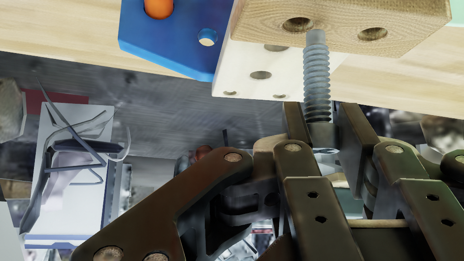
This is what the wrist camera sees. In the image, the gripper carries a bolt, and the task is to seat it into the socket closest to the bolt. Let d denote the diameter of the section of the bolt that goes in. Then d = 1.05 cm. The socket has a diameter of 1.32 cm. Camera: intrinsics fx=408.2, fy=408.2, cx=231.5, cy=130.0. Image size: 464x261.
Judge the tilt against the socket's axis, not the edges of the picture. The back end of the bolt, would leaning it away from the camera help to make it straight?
No

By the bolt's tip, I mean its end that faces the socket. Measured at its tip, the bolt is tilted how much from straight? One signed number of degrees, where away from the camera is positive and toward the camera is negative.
-3°

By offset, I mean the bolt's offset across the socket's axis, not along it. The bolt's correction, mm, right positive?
-7.5 mm

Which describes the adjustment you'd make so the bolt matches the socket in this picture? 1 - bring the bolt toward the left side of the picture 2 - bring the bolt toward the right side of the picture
1

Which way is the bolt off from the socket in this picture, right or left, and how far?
Right, 7.5 mm
